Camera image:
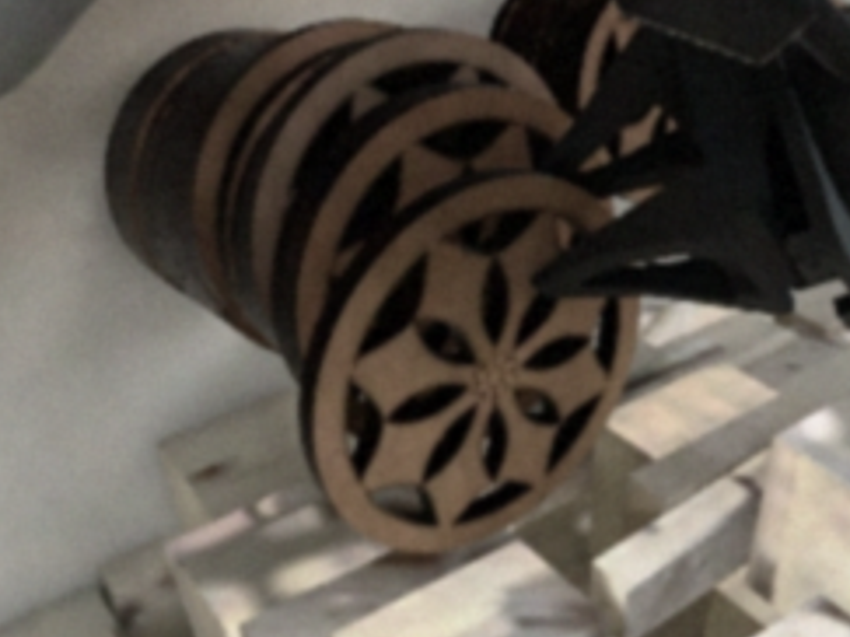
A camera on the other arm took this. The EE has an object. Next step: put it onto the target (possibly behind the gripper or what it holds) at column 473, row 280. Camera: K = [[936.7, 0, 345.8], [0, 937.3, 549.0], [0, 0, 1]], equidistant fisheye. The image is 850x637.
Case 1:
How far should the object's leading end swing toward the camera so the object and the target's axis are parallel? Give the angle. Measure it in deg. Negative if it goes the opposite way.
-1.7
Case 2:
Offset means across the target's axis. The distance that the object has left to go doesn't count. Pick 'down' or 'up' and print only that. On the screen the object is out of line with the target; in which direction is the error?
down
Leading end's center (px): (477, 365)
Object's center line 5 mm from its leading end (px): (486, 371)
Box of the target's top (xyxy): [297, 88, 615, 453]
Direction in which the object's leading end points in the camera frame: [-0.51, -0.53, 0.68]
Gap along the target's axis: 19.3 mm
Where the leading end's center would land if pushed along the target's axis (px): (444, 343)
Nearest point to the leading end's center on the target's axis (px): (507, 299)
